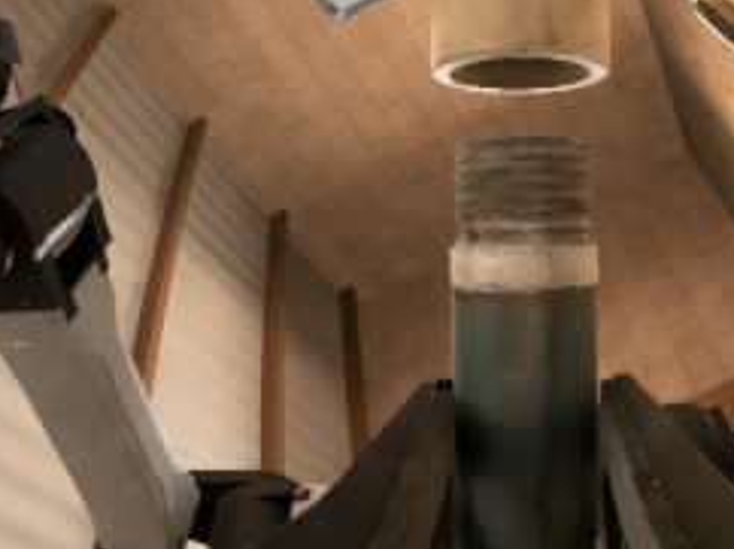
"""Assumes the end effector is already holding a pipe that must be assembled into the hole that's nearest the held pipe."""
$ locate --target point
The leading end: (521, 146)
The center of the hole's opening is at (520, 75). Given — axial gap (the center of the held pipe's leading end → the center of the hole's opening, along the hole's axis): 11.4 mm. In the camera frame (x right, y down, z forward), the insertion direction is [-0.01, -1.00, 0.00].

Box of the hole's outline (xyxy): [451, 58, 588, 89]
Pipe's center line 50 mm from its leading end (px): (527, 481)
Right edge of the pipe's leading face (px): (590, 145)
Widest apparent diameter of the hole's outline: 138 px
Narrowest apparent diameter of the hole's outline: 31 px
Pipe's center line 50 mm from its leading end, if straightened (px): (525, 479)
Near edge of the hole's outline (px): (520, 57)
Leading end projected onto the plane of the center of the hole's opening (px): (520, 69)
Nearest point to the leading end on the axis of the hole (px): (521, 149)
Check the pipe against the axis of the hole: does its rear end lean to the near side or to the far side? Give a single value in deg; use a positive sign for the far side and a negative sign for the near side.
-1
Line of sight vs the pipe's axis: 82°
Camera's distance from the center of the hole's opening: 10.4 cm
